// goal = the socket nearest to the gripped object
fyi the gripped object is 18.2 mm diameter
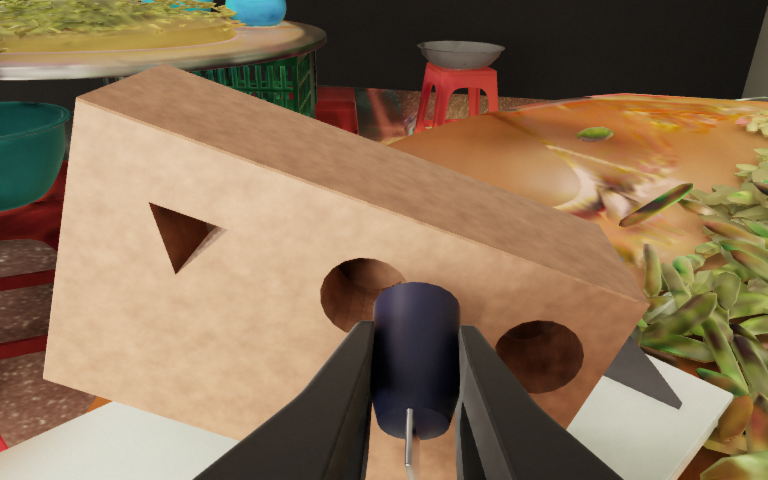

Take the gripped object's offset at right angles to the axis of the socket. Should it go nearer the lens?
No
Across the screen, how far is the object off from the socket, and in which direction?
11.1 mm to the right
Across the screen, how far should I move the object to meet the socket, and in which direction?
11.1 mm to the left
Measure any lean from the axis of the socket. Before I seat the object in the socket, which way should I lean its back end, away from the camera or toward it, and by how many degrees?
Toward the camera, by 20.0 degrees.
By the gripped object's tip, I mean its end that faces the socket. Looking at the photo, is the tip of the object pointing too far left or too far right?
It's pointing too far left.
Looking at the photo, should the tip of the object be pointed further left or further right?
It should be pointed further right.
